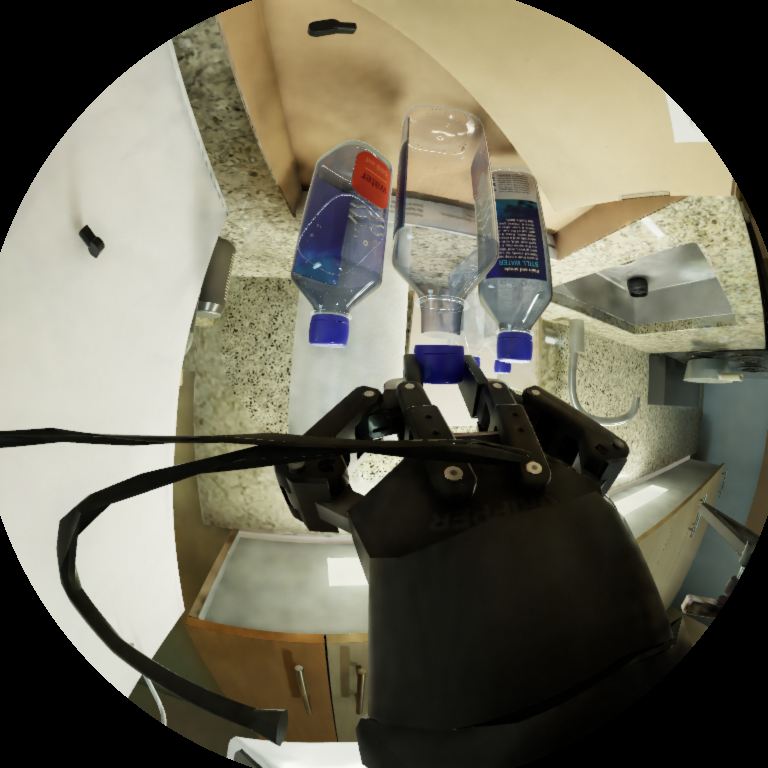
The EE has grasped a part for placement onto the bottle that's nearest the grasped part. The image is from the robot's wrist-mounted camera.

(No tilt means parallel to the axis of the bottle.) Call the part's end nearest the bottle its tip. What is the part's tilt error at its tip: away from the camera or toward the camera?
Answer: The tip is off by 7° toward the camera.

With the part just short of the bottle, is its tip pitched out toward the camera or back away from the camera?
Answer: Out toward the camera

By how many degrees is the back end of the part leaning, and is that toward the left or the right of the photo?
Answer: 3°, toward the right.

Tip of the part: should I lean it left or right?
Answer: Right.

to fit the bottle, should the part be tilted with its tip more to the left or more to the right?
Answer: right
